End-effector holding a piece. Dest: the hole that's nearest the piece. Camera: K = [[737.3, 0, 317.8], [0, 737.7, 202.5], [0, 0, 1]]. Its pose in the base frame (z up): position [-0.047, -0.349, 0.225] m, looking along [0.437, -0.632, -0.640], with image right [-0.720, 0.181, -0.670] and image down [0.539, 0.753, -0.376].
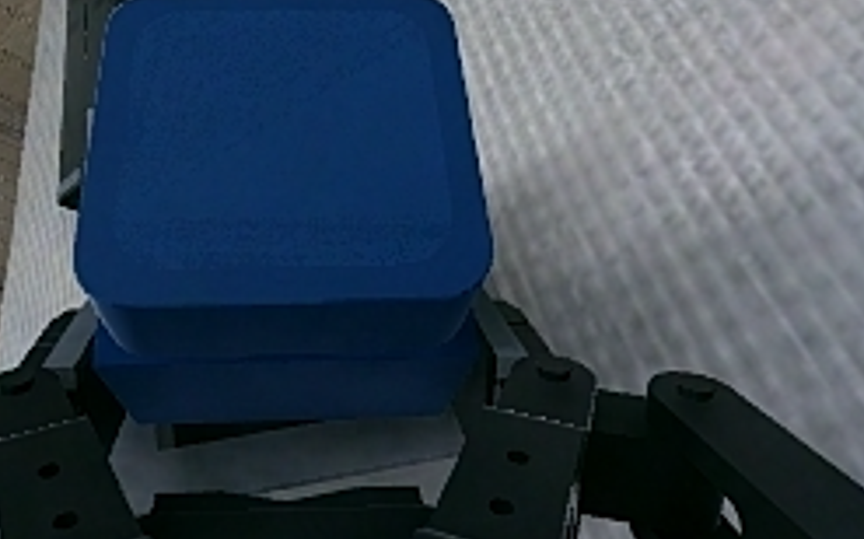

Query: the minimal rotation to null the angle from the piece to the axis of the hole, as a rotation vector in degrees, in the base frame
[7, -2, 7]
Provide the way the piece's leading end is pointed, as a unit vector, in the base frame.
[0.66, -0.17, -0.73]
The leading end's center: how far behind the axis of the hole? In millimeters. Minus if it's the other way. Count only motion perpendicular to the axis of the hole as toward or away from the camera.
-1
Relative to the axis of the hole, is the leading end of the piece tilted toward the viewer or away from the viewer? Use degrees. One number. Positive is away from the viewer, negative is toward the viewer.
10
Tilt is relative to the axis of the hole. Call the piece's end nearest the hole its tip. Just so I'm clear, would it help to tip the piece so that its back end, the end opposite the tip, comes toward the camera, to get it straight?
No
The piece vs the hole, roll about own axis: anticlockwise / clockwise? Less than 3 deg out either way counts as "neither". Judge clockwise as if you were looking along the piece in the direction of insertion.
clockwise
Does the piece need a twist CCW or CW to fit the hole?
It needs a 9° twist CCW.
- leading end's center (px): (288, 279)
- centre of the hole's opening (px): (286, 295)
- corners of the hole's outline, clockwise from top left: (143, 211), (384, 178), (459, 397), (156, 451)
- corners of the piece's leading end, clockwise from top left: (158, 166), (413, 161), (443, 415), (135, 425)
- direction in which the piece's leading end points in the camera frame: [-0.02, 0.51, 0.86]
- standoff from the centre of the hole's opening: 8 mm
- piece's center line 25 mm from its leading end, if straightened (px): (287, 209)
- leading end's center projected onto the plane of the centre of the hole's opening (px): (288, 298)
